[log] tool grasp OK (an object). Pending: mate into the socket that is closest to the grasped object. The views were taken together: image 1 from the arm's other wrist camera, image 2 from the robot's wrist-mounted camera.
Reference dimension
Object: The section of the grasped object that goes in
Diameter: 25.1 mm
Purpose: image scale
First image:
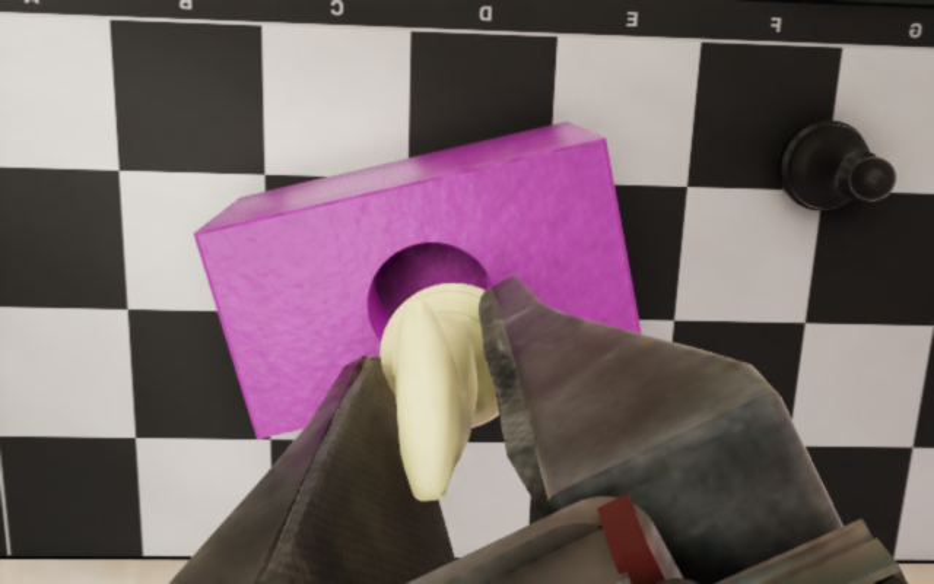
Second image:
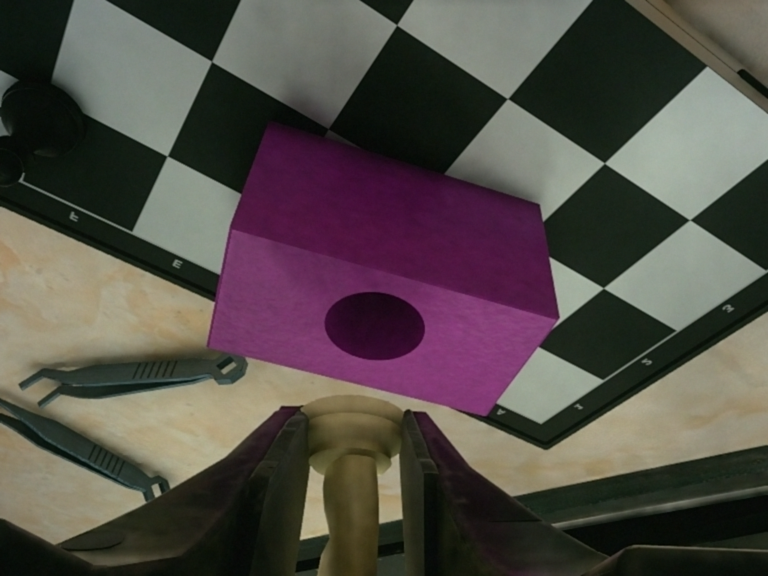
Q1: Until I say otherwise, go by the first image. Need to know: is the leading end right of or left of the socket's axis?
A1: right

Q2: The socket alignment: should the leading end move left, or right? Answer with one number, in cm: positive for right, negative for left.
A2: -0.4

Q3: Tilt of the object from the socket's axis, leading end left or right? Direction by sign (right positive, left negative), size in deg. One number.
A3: 7.7

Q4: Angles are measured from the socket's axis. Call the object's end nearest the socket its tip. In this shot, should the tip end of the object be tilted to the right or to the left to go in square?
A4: It should be tilted to the left.

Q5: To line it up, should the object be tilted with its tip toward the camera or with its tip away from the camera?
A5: Tilt it 8.5° with its tip toward the camera.

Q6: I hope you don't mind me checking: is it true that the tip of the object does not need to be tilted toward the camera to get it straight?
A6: No

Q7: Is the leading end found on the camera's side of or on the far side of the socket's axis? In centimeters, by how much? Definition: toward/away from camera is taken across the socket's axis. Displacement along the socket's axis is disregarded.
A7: 0.1 cm to the far side
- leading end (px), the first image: [454, 354]
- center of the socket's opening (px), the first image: [431, 305]
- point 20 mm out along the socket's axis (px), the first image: [433, 334]
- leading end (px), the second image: [352, 417]
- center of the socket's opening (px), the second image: [374, 328]
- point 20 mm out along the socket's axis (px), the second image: [368, 389]
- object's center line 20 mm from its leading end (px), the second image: [348, 506]
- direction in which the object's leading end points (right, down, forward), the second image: [0.01, -0.82, 0.57]
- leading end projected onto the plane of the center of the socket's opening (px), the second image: [363, 321]
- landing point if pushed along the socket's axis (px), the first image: [449, 308]

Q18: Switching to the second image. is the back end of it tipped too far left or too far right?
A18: right

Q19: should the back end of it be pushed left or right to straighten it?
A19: left

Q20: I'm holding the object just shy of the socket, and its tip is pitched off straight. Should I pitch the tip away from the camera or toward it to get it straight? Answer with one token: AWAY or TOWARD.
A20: AWAY

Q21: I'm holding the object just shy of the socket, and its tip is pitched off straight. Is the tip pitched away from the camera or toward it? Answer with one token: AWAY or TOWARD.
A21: TOWARD

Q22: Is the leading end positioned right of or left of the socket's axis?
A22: left

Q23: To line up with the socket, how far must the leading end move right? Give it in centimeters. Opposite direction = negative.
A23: 0.3
